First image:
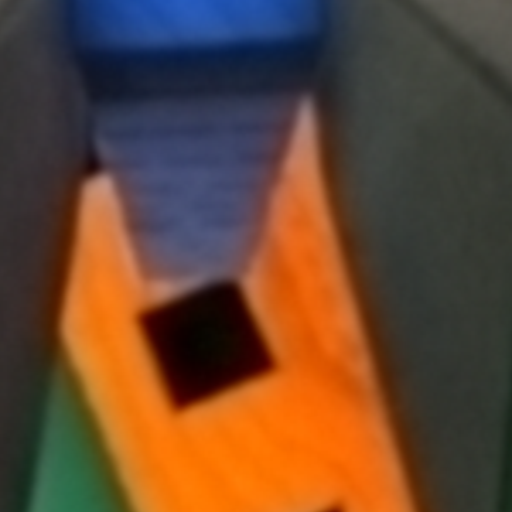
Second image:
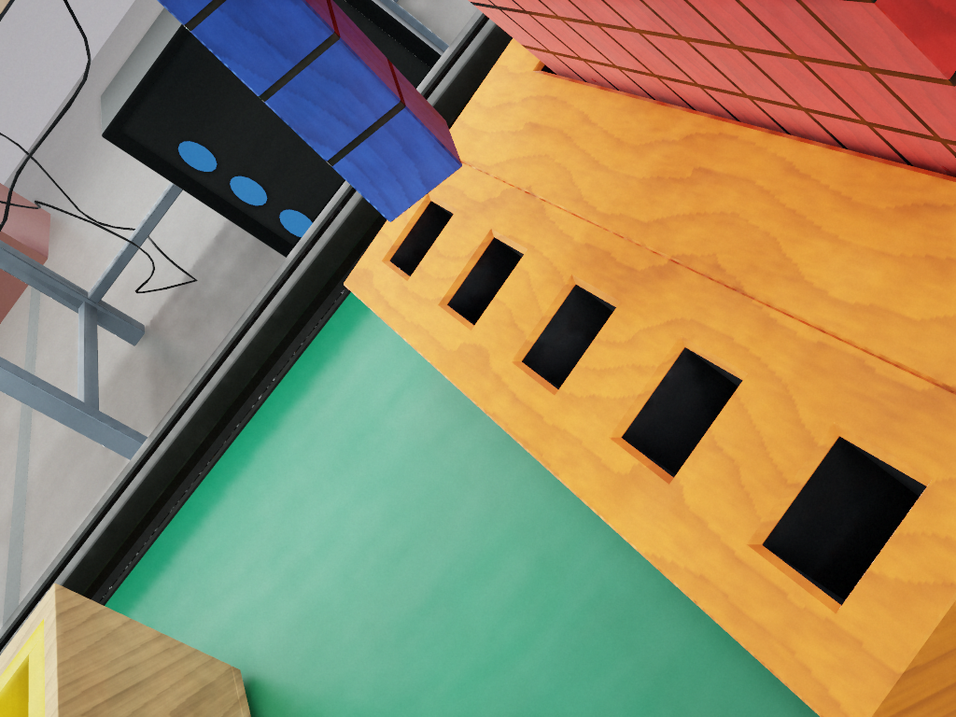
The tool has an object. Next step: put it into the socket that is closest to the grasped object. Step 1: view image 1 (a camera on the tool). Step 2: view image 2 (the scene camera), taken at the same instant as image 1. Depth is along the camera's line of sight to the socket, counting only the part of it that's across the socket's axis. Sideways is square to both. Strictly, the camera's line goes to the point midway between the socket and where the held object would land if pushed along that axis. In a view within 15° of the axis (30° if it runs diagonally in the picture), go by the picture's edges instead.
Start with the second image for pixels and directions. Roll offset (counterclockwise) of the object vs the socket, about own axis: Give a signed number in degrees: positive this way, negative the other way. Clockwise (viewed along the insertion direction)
-21
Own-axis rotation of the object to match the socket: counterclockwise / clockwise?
counterclockwise
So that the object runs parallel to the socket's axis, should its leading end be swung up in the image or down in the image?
up
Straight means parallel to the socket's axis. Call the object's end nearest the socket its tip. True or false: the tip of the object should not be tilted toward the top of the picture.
False
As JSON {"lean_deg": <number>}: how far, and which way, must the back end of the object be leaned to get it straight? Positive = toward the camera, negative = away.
{"lean_deg": -8}
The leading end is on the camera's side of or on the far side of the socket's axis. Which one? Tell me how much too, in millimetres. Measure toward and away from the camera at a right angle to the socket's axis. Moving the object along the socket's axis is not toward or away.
7.4 mm to the far side
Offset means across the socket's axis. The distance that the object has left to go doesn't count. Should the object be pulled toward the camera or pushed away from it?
pulled
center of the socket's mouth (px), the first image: (205, 340)
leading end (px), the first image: (191, 225)
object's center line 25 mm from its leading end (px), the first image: (191, 198)
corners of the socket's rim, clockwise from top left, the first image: (129, 311), (235, 263), (282, 369), (173, 418)
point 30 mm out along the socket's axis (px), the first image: (163, 305)
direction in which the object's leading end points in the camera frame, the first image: [-0.01, 0.26, 0.96]
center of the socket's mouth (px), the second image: (563, 332)
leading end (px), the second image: (419, 171)
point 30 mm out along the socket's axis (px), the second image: (420, 231)
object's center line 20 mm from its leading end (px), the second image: (332, 83)
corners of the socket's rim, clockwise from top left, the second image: (571, 277), (616, 303), (555, 391), (514, 359)
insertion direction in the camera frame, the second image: [0.74, 0.49, 0.46]
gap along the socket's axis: 32.8 mm
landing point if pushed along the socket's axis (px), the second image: (571, 283)
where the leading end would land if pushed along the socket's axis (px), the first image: (233, 272)
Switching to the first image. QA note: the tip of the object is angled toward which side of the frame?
Left
